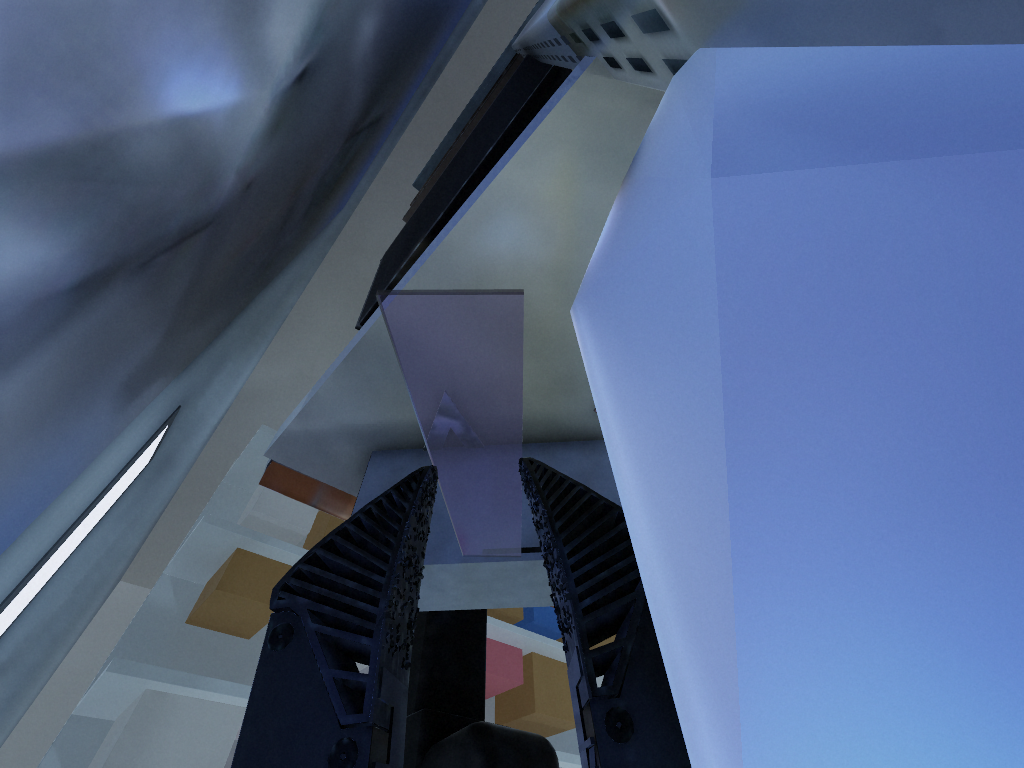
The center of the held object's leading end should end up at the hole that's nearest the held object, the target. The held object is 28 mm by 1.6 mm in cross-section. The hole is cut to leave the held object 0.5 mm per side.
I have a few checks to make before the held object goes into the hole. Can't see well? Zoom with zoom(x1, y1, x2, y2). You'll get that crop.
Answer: zoom(360, 340, 640, 620)
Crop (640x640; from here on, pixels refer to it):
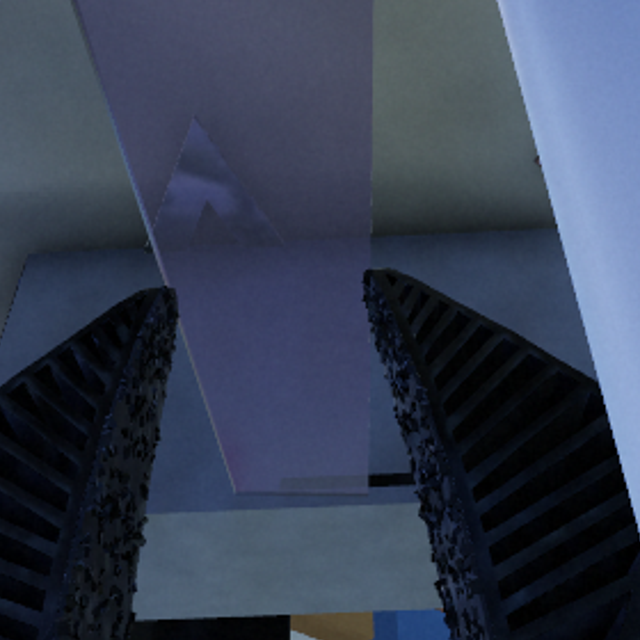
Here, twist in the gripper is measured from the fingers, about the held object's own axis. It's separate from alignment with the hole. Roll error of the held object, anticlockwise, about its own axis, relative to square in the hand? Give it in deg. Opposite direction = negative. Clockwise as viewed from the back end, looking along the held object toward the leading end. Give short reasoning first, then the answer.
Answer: Across its leading end, its midline runs from (235, 491) to (368, 493)
Square in the fingers, that would run from (235, 499) to (368, 486)
So it's rolled about 6° clockwise
Final answer: -6
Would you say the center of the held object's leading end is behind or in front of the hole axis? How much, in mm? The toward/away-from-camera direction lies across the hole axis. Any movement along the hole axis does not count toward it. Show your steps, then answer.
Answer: Leading end at (302, 492), hole at (357, 481)
Gap along the axis ≈ 3.1 mm
Pushed straight in, it lands at (303, 500)
Its miss has a component of 10.9 px toward the viewer
Scale that way ≈ 4.33 px/mm
Offset = 10.9 / 4.33 = 2.5 mm
Final answer: In front, 2.5 mm
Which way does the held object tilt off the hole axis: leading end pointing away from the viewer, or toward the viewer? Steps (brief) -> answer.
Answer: Leading end at (302, 492)
50 mm back along its center line: (287, 401)
If it were straight, that would be at (278, 342)
The difference has a component of 54.6 px toward the viewer
At about 4.73 px/mm, that's 54.6 / 4.73 = 11.5 mm
Its back end leans asin(11.5 / 50) = 13° that way, so its leading end points away from the viewer
Final answer: Away
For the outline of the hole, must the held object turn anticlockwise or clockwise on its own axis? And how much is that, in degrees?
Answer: Anticlockwise, 2 degrees
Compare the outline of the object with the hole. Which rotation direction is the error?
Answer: Clockwise
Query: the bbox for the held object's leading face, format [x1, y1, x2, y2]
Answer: [235, 488, 368, 496]
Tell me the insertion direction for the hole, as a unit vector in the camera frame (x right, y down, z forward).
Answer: [0.05, 0.79, 0.62]
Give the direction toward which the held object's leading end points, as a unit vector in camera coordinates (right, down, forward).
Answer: [0.01, 0.63, 0.78]
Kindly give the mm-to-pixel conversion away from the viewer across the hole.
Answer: 4.3
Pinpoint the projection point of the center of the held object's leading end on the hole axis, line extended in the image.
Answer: (357, 473)
